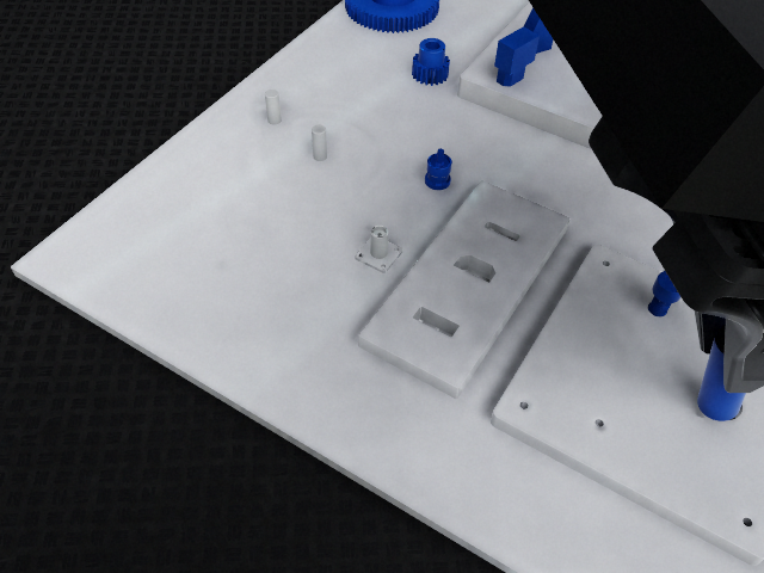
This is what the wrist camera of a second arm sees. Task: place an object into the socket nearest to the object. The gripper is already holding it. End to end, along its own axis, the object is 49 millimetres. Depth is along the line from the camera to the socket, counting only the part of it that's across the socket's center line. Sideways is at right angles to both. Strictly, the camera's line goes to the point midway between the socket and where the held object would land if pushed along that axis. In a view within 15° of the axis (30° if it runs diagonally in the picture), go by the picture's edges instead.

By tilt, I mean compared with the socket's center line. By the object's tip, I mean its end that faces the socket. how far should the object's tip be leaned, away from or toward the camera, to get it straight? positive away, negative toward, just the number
-11°
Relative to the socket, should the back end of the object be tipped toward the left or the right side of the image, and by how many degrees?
Toward the right side, 8 degrees
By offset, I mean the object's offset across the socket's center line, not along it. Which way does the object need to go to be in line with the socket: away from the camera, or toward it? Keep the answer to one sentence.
It needs to go away from the camera.
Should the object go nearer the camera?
No
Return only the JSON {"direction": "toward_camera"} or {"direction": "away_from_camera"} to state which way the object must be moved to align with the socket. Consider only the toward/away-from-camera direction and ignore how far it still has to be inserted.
{"direction": "away_from_camera"}
